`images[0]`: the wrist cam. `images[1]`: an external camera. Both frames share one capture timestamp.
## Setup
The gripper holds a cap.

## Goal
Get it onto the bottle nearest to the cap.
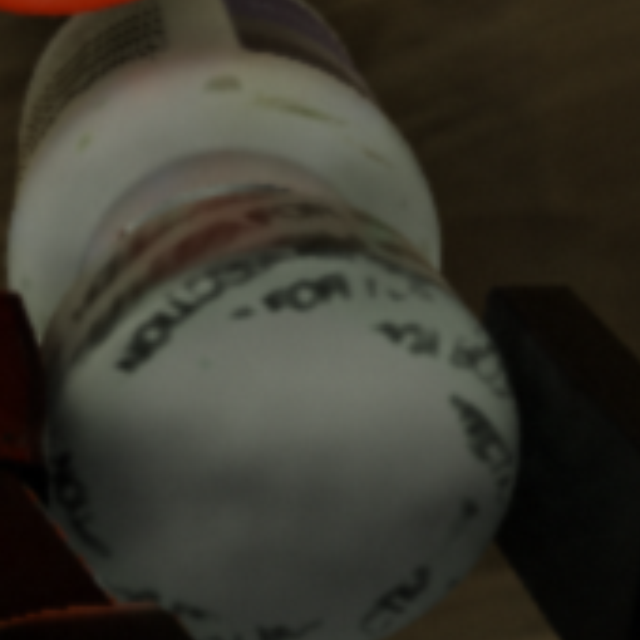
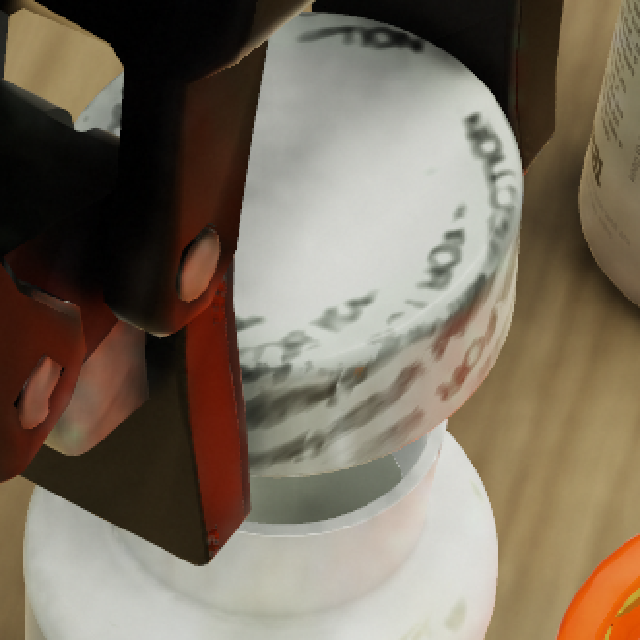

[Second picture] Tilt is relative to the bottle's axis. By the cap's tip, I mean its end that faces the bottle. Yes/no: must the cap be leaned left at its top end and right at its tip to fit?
no
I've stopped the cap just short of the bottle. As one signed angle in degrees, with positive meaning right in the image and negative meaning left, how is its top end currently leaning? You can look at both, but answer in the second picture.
-7°
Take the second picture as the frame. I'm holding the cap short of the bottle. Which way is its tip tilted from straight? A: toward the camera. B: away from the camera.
B
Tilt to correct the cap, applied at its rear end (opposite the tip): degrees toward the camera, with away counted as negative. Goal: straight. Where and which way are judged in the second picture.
-3°
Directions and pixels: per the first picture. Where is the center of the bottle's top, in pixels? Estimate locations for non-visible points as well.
x=236, y=338
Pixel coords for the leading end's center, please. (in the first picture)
x=246, y=383
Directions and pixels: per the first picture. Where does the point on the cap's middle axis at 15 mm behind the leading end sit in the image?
x=279, y=465
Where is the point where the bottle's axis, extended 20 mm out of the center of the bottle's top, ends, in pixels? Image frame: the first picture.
x=255, y=420
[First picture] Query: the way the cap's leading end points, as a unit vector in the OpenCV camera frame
[0.00, -0.41, 0.91]
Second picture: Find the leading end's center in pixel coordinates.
x=289, y=309
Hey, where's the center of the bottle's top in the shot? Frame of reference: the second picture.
x=275, y=399
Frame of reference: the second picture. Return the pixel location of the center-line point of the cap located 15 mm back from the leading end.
x=279, y=195
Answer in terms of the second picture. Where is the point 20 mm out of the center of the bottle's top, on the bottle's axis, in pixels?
x=291, y=249
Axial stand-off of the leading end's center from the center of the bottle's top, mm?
12.3 mm
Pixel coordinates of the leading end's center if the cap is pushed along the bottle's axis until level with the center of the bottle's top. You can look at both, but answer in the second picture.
x=279, y=399
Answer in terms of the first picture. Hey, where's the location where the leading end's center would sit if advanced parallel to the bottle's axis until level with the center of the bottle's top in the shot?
x=234, y=336
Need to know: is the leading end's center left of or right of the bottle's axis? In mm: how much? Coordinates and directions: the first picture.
left, 0.1 mm
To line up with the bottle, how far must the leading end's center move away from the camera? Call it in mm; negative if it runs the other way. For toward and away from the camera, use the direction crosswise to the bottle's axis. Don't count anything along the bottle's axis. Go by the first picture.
0.3
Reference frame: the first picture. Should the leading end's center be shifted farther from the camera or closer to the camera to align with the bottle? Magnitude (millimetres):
farther, 0.3 mm
